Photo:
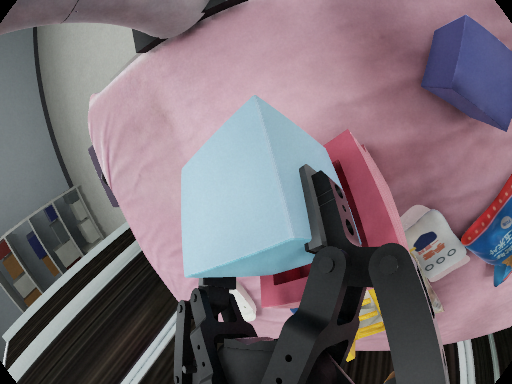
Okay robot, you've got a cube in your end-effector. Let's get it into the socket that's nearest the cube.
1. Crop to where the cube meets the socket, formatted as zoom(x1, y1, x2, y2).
zoom(180, 20, 460, 300)
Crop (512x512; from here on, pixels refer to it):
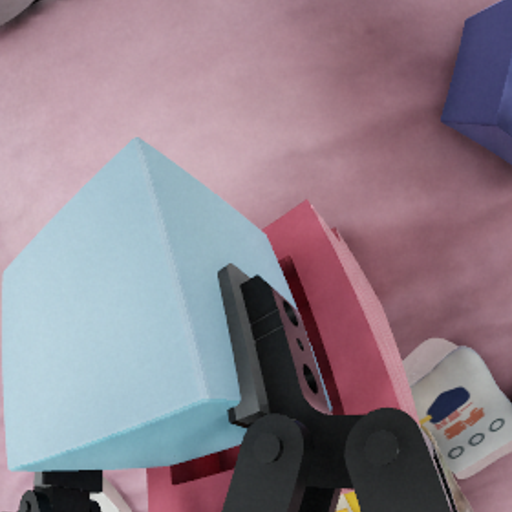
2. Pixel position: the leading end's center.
(218, 354)
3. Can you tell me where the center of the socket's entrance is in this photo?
(234, 372)
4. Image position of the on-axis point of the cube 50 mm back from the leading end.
(121, 327)
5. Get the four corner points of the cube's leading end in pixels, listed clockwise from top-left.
(139, 316), (266, 234), (333, 410), (167, 466)
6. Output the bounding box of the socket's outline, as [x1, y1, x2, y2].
[159, 254, 348, 486]
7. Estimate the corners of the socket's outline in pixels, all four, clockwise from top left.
(159, 335), (289, 254), (348, 428), (171, 486)
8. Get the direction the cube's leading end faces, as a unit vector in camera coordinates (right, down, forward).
[0.70, 0.23, 0.67]
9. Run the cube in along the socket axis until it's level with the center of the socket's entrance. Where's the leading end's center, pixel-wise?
(230, 360)
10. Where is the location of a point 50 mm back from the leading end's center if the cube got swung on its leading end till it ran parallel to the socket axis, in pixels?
(117, 301)
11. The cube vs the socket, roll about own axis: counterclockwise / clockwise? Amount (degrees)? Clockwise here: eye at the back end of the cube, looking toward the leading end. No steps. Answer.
clockwise, 1°
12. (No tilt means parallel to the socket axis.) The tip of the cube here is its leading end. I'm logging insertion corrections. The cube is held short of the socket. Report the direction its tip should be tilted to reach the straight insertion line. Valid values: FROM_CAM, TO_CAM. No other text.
TO_CAM
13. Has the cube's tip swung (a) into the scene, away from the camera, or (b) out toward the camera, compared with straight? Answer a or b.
a
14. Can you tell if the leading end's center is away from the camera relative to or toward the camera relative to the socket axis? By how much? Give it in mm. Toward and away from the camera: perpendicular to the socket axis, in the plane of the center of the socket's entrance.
away, 5 mm
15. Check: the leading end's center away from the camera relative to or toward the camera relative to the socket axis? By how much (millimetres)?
away, 5 mm
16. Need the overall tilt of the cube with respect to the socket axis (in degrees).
11°
